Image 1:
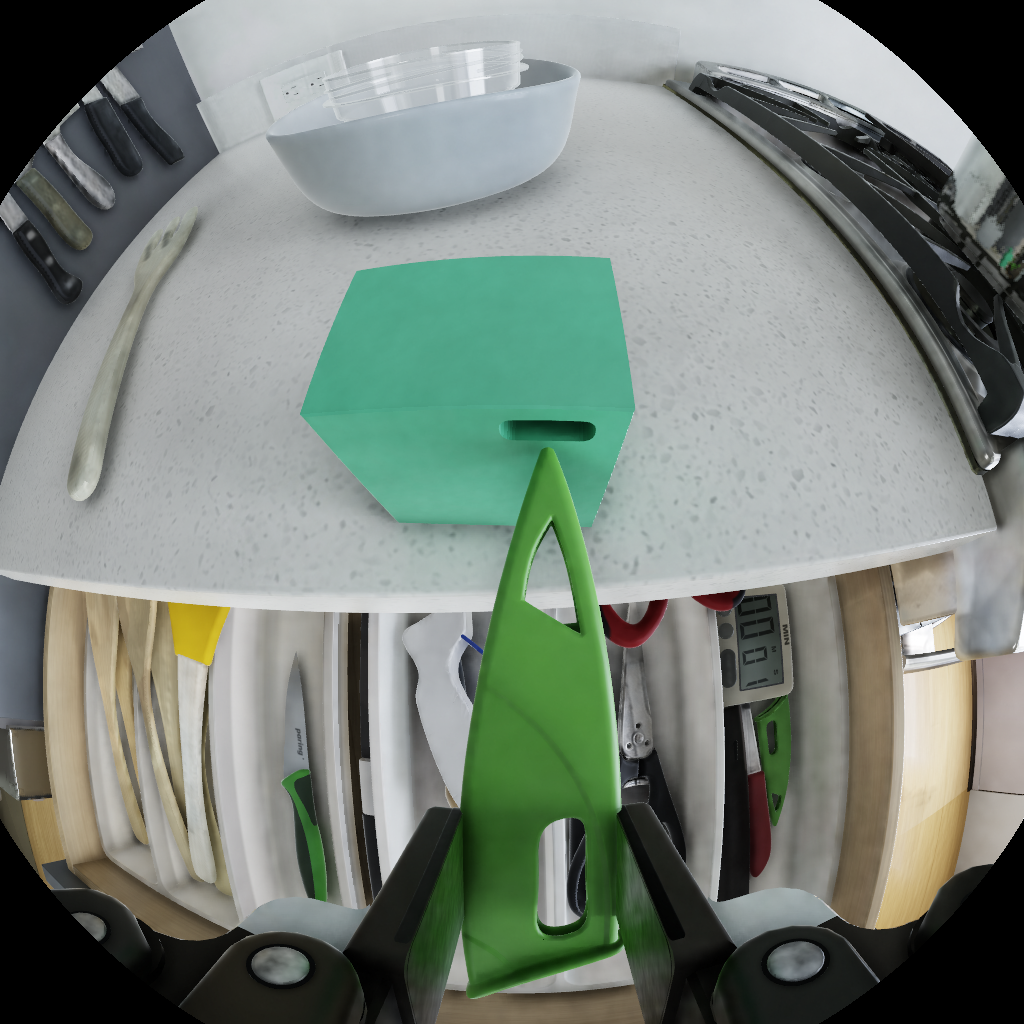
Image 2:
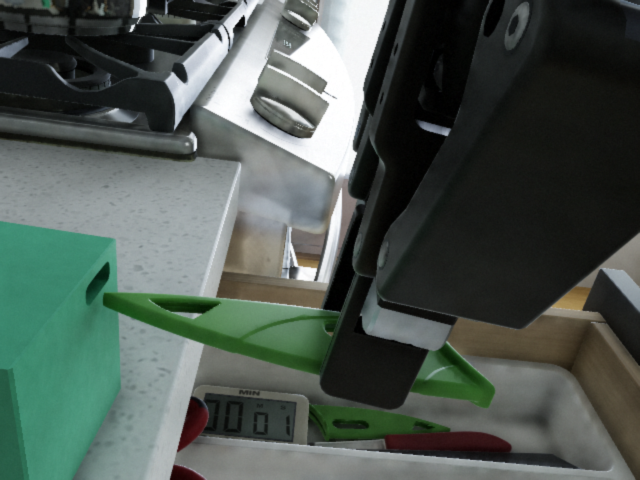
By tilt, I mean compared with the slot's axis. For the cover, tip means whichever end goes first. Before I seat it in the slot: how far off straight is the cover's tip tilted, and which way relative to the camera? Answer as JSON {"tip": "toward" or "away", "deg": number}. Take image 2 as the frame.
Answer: {"tip": "toward", "deg": 2}
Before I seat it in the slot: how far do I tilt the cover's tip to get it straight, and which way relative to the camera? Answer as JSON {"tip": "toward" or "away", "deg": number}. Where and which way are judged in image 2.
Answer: {"tip": "away", "deg": 2}
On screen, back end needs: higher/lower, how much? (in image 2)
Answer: Higher, 3°
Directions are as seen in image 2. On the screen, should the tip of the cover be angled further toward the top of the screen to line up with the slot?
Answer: No
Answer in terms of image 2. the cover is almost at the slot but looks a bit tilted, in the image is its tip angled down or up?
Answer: its tip is angled up.
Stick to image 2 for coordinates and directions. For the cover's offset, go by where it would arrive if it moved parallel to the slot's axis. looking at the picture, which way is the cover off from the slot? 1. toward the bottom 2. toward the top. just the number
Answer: 1
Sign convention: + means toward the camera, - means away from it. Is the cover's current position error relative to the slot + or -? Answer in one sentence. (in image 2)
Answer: The error is -.
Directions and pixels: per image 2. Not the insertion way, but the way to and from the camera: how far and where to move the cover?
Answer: 3 mm closer to the camera
